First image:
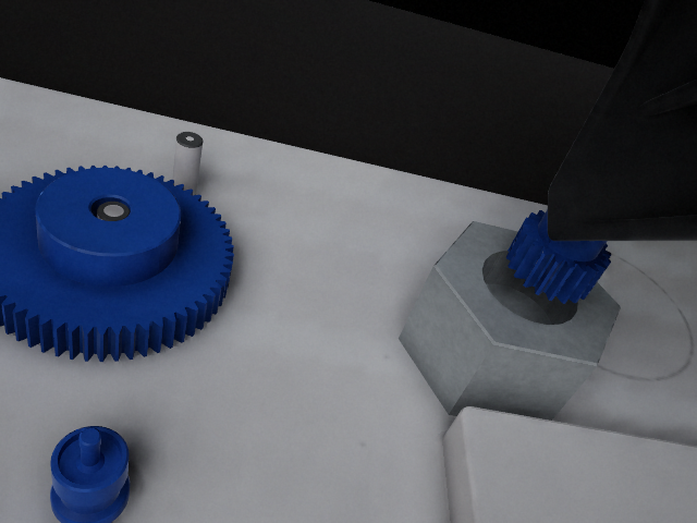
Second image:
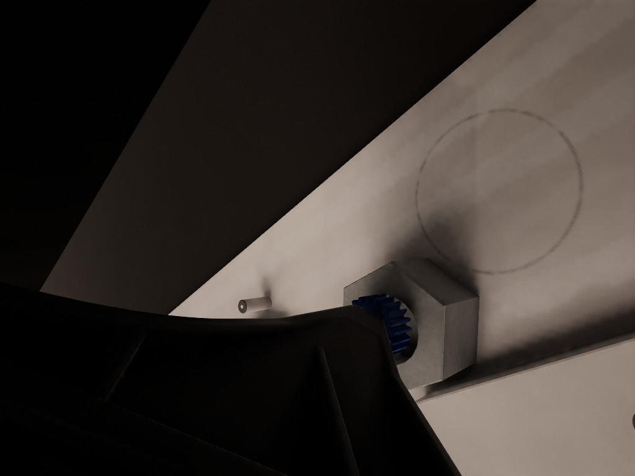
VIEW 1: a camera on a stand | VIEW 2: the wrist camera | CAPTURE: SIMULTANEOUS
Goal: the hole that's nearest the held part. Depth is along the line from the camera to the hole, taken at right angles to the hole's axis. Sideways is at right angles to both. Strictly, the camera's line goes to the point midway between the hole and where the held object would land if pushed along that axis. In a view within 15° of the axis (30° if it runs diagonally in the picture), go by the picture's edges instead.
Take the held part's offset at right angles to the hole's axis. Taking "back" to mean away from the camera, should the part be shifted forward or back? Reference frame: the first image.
forward
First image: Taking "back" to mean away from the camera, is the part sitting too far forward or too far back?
too far back
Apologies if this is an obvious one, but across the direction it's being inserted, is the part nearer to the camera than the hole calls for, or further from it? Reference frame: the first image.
further
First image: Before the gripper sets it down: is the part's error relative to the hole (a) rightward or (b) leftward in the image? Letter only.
a
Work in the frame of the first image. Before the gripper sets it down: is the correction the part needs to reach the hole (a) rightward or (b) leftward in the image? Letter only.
b
